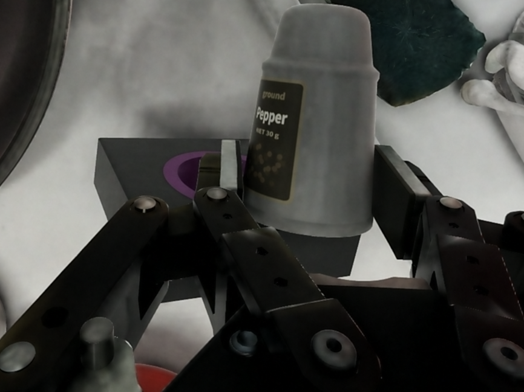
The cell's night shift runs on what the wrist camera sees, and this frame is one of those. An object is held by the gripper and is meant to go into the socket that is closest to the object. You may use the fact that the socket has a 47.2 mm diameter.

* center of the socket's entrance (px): (233, 178)
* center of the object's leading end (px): (303, 212)
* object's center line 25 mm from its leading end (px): (311, 141)
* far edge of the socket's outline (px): (240, 159)
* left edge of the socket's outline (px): (179, 165)
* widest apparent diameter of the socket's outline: 113 px
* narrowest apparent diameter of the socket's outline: 45 px
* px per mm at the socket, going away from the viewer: 1.0
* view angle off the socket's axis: 67°
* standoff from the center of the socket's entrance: 5.7 mm
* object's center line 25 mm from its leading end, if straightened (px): (318, 145)
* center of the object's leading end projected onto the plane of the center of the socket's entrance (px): (299, 227)
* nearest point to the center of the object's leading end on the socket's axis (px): (235, 165)
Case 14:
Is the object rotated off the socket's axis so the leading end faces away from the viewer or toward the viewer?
toward
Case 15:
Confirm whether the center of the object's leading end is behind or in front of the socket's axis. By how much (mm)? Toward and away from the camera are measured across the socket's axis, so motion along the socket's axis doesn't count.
in front, 29.2 mm
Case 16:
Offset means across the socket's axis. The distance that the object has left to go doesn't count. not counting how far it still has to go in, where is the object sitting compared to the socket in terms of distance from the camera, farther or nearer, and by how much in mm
nearer, 29.2 mm
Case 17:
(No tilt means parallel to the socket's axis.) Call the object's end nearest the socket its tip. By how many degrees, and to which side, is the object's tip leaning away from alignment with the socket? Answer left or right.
5 degrees, right
